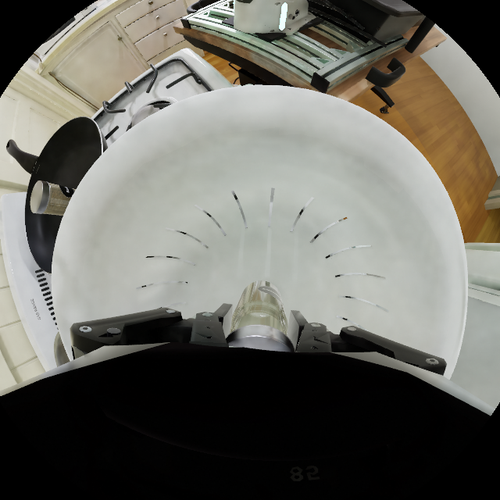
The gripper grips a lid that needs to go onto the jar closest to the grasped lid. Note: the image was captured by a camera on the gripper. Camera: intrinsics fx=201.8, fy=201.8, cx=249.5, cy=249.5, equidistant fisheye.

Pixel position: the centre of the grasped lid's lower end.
[257, 357]
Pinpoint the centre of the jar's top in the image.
[258, 336]
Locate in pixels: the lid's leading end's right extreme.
[294, 358]
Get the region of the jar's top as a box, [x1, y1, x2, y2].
[229, 310, 287, 359]
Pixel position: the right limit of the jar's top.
[287, 338]
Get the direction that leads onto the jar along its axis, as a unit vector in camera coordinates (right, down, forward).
[0.08, -0.05, 1.00]
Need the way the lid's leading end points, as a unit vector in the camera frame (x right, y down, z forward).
[0.06, -0.06, 1.00]
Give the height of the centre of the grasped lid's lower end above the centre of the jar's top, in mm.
19
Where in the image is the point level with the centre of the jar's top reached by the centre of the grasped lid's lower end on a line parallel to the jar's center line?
[258, 342]
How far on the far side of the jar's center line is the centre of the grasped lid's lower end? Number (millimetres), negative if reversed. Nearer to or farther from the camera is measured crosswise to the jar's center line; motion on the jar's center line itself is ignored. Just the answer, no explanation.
4
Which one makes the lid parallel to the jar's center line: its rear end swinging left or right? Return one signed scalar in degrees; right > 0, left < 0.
-1
